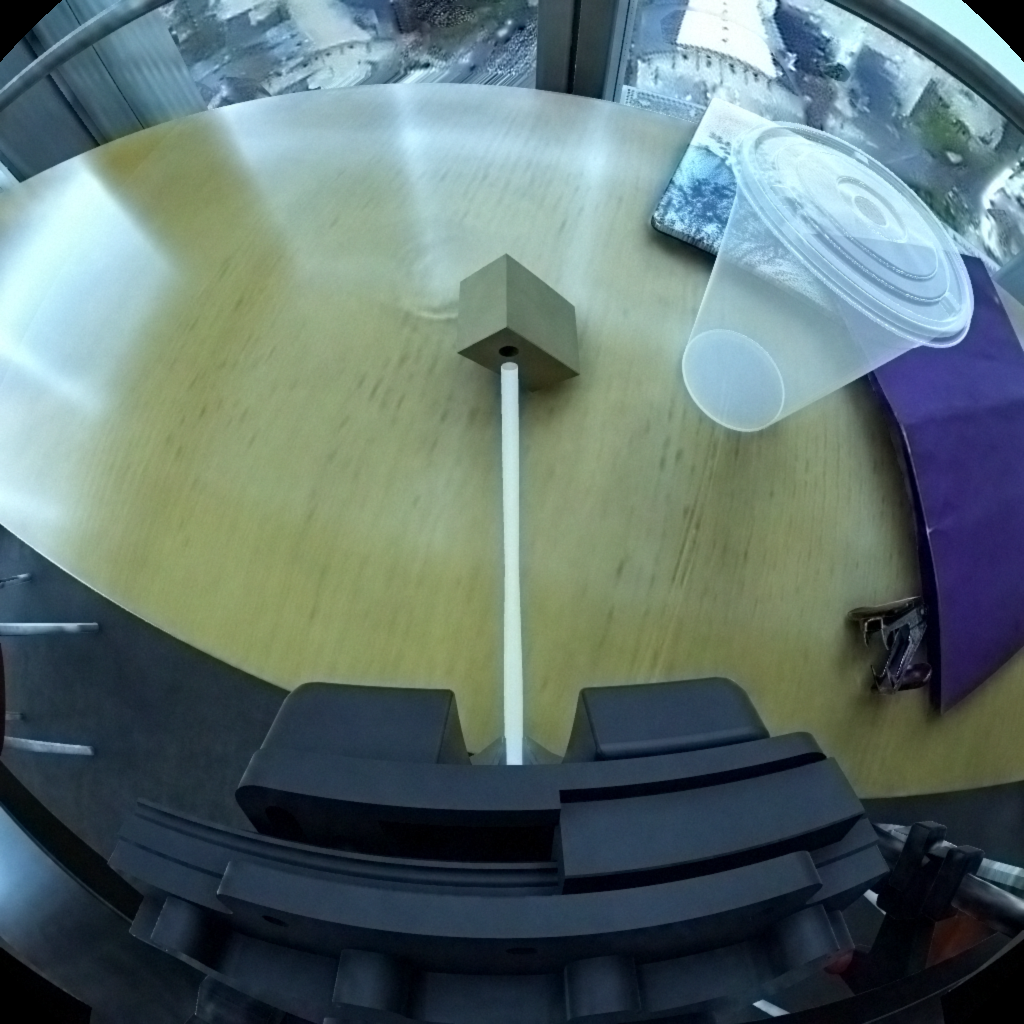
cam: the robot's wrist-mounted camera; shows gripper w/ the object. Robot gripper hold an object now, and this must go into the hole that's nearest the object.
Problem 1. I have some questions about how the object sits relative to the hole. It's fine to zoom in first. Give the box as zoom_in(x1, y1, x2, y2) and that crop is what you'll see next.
zoom_in(440, 320, 560, 440)
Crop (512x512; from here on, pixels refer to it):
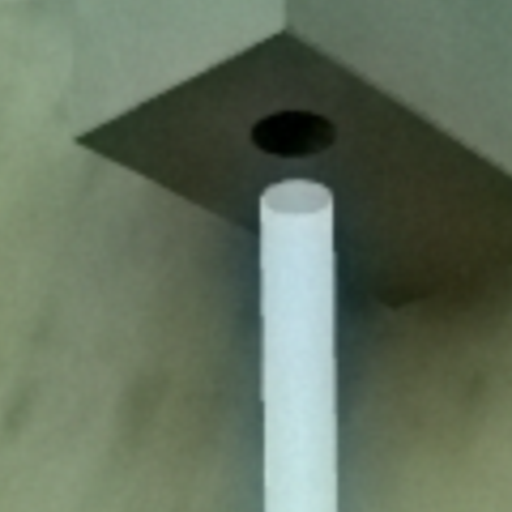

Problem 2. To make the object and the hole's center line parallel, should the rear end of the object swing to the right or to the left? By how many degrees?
0 degrees

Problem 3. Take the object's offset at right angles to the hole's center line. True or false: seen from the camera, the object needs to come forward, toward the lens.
True

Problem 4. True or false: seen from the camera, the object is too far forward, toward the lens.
False

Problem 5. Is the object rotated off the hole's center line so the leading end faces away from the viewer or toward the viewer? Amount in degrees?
0 degrees
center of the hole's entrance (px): (293, 134)
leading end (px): (297, 197)
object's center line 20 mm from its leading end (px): (299, 390)
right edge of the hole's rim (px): (337, 134)
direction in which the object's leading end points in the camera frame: [-0.01, -0.98, 0.22]
